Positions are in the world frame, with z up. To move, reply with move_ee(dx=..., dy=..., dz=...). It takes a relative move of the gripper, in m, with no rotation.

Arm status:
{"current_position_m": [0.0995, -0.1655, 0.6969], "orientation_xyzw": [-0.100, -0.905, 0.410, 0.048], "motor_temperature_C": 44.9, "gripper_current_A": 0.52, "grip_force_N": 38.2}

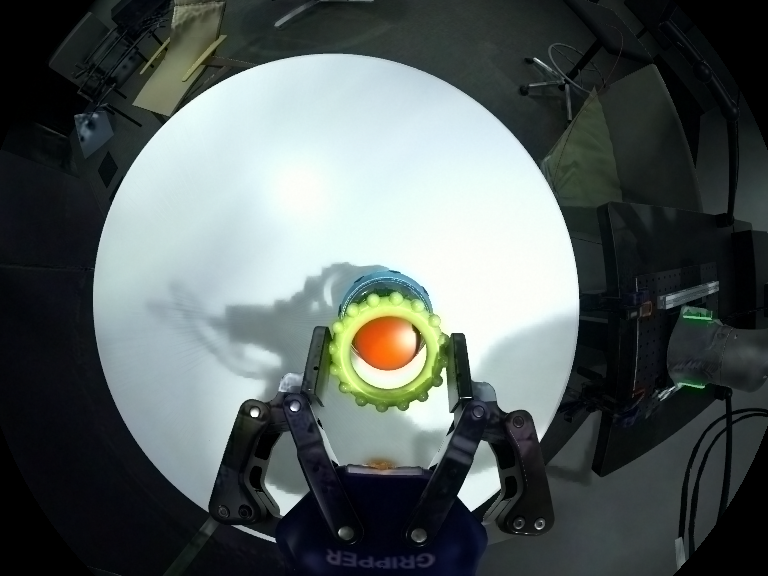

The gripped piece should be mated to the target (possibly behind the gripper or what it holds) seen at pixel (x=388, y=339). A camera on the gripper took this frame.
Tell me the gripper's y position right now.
-0.1655
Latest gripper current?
0.52 A
